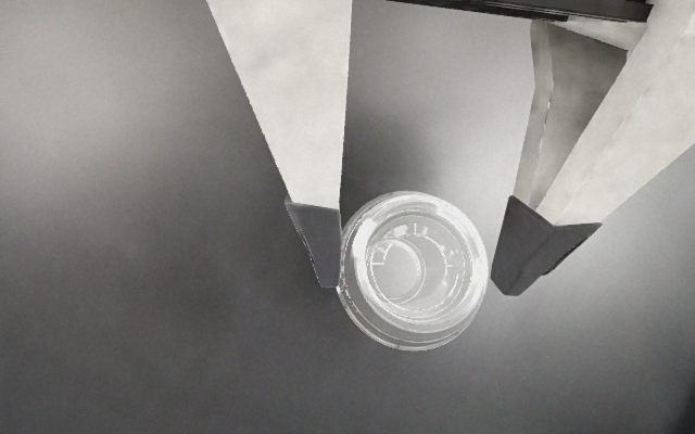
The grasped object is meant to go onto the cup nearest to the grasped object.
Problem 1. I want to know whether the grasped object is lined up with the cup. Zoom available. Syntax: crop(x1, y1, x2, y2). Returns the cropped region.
crop(280, 70, 580, 370)
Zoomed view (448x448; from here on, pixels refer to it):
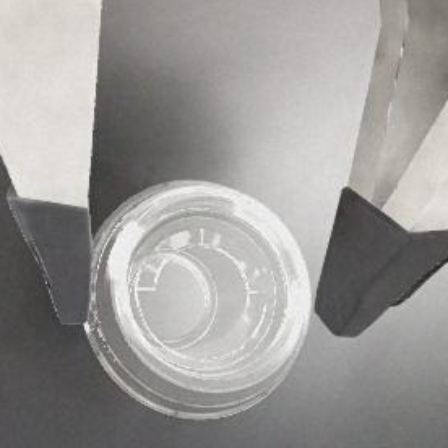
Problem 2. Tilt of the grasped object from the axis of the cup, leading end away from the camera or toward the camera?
away
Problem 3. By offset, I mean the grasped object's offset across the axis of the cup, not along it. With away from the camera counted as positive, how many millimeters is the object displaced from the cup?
-5.9 mm
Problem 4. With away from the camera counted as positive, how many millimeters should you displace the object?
5.9 mm
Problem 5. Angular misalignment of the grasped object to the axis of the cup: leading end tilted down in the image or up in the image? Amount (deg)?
down, 2°
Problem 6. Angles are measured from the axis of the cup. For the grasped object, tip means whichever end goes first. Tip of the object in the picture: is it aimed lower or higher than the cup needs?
lower
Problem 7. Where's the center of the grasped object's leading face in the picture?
(196, 295)
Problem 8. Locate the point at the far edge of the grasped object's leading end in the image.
(302, 263)
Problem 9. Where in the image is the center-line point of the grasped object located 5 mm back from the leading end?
(202, 292)
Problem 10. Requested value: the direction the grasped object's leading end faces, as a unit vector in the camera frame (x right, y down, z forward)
[-0.13, 0.22, 0.97]
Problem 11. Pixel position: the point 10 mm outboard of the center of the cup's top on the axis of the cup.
(232, 279)
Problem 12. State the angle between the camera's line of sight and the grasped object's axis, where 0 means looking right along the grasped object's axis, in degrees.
17°
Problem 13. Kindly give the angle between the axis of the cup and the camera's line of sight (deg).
21°
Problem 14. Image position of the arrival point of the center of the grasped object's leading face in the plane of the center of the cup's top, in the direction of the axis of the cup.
(190, 297)
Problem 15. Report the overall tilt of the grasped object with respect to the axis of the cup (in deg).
3°
